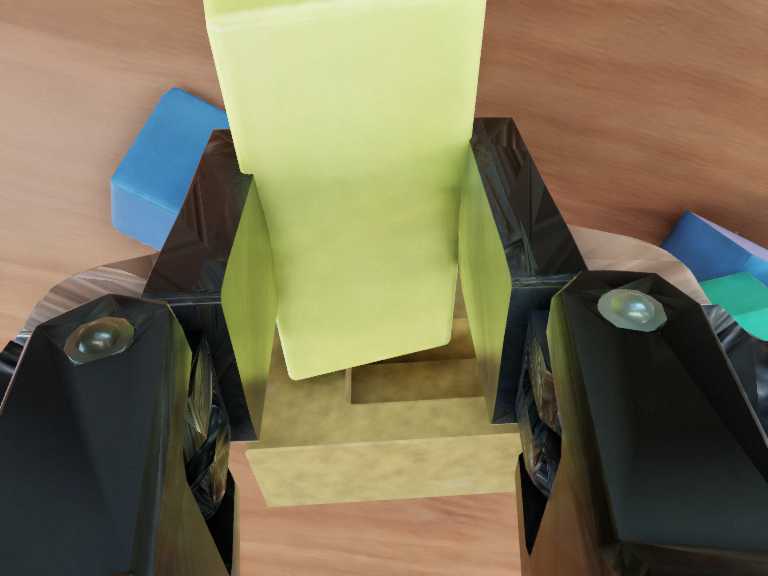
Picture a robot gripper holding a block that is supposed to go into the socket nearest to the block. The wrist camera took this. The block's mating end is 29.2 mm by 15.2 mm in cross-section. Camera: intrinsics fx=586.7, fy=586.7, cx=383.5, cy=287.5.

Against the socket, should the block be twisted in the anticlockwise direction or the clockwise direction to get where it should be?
clockwise
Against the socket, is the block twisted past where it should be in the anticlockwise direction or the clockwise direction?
anticlockwise
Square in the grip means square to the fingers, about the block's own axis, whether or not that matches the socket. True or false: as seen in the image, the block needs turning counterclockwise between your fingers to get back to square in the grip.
False
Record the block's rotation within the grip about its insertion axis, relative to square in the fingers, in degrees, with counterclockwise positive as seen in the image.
+13°
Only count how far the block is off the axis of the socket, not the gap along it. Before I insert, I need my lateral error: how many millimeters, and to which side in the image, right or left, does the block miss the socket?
12.2 mm, left
